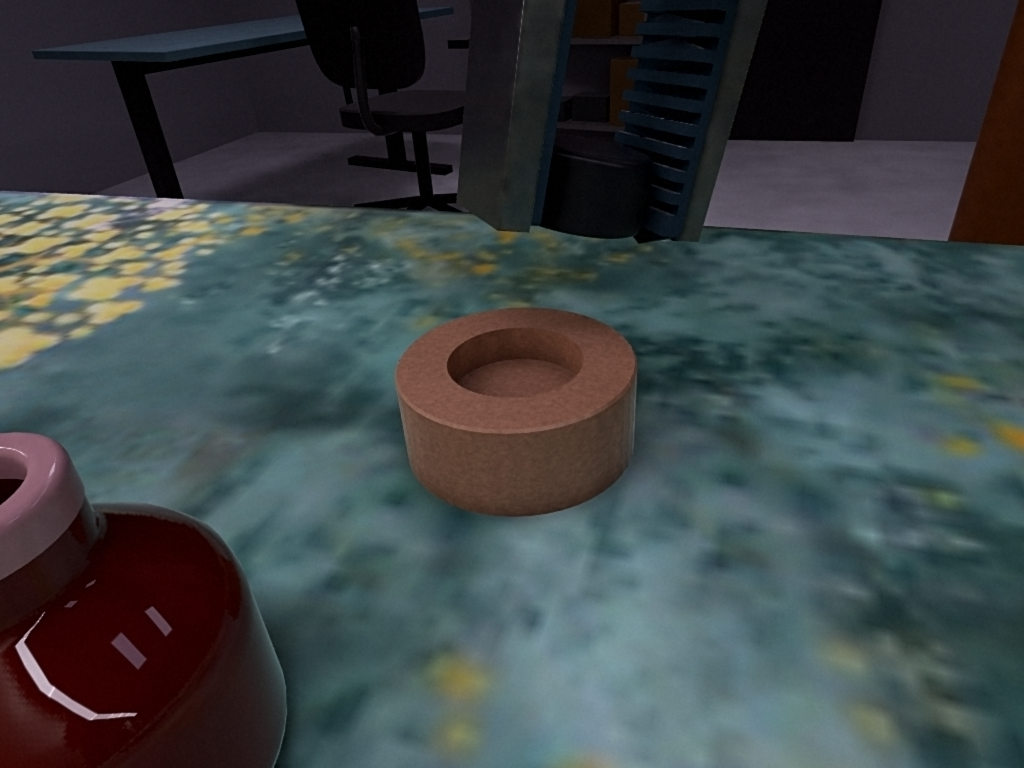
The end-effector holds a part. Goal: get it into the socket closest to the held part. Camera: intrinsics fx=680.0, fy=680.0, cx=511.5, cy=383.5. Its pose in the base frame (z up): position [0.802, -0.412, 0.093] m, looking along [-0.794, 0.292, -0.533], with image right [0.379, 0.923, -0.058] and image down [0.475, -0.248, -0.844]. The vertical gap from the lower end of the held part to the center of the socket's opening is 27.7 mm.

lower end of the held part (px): [573, 218]
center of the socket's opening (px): [515, 359]
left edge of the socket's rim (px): [447, 362]
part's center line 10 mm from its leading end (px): [584, 167]
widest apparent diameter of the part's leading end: 131 px
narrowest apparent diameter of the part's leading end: 30 px
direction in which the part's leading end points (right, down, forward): [-0.16, 0.87, 0.46]
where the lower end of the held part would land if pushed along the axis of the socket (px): [575, 341]
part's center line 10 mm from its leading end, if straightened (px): [573, 167]
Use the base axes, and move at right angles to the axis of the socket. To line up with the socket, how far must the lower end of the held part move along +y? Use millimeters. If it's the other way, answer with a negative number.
-15
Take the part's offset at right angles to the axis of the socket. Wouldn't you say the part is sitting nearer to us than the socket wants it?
No
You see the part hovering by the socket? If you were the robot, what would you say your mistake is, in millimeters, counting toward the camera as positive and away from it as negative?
-7 mm
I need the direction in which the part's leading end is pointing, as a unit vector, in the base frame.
[-0.01, -0.23, -0.97]
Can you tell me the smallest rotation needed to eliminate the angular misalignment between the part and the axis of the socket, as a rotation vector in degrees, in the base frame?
[14, -1, 0]
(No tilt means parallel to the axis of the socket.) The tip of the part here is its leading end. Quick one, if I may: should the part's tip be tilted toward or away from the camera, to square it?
Away
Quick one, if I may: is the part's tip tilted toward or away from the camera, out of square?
Toward
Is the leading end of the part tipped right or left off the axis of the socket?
left
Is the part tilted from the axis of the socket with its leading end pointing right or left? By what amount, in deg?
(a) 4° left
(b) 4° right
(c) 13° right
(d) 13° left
d
